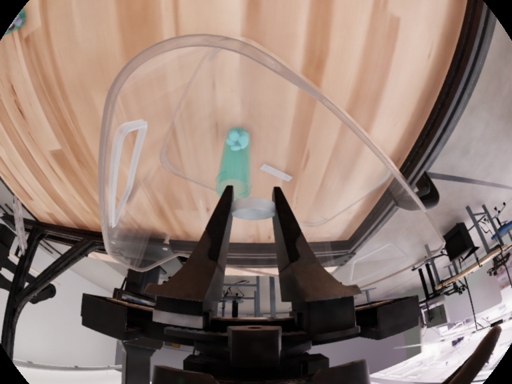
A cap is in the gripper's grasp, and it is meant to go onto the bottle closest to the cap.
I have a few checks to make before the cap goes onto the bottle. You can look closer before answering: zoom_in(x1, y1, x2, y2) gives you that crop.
zoom_in(200, 150, 310, 260)
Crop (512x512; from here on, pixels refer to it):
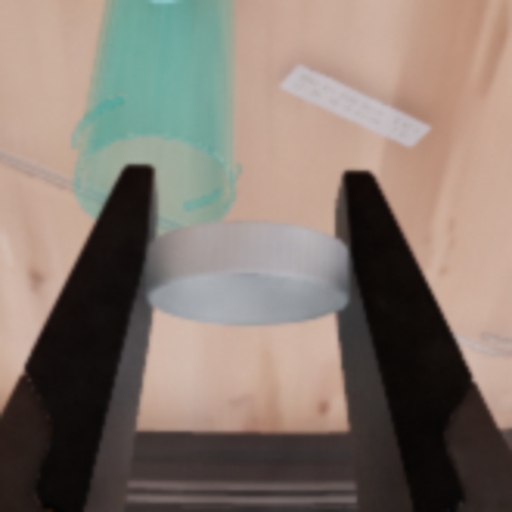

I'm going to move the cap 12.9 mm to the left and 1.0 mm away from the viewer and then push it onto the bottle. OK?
No. Tilt the cap's rear end 19° toward the viewer, pivoting on its leading end. Then make that move, and push it straight on.

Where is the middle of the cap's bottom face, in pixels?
[247, 253]

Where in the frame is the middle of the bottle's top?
[154, 190]

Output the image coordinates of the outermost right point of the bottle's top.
[237, 193]

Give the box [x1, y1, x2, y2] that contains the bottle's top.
[73, 132, 236, 241]

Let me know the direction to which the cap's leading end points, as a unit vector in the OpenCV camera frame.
[0.01, -0.93, 0.37]

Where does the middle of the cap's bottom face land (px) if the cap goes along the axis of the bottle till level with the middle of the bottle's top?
[247, 189]

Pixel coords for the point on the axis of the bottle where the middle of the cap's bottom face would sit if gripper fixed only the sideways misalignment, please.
[149, 254]
